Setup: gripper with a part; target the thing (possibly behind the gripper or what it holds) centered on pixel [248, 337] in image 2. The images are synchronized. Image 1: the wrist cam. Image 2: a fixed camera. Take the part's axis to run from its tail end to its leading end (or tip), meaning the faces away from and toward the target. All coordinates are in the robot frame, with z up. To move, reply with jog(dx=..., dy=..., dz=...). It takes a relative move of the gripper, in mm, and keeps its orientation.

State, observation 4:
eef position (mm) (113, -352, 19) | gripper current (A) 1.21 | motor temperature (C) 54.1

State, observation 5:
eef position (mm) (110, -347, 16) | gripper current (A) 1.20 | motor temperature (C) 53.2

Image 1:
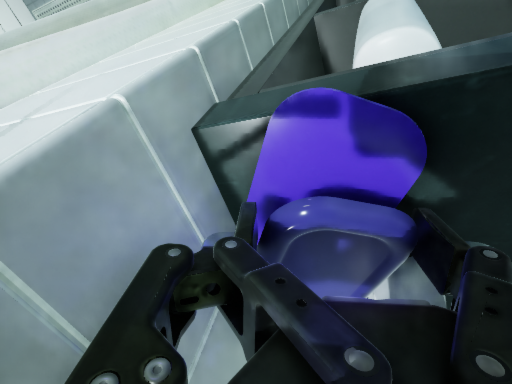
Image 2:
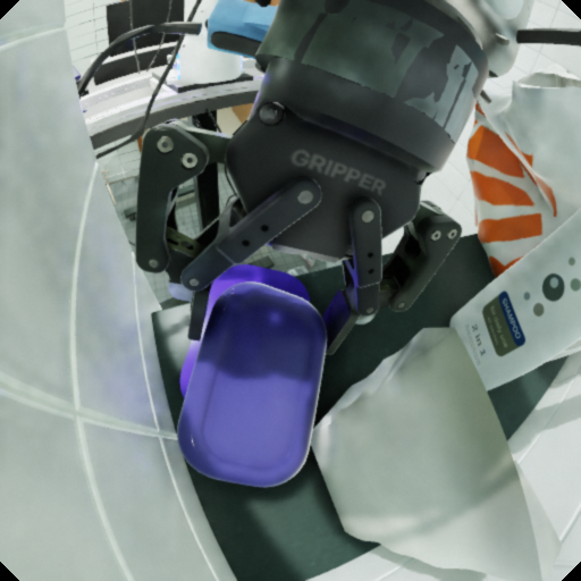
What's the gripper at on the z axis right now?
16
